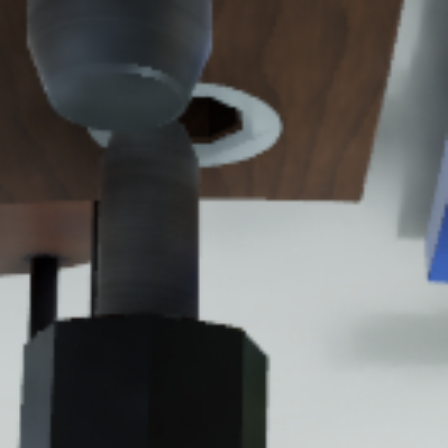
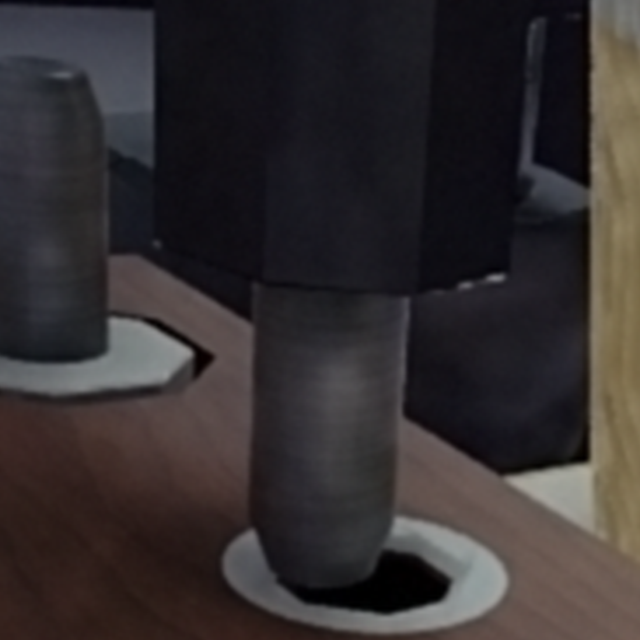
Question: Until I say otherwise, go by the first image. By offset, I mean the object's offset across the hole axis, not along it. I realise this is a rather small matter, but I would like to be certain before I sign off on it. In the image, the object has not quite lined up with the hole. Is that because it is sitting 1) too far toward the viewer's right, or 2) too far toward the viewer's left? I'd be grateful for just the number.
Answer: 2

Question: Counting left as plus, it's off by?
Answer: 3 mm
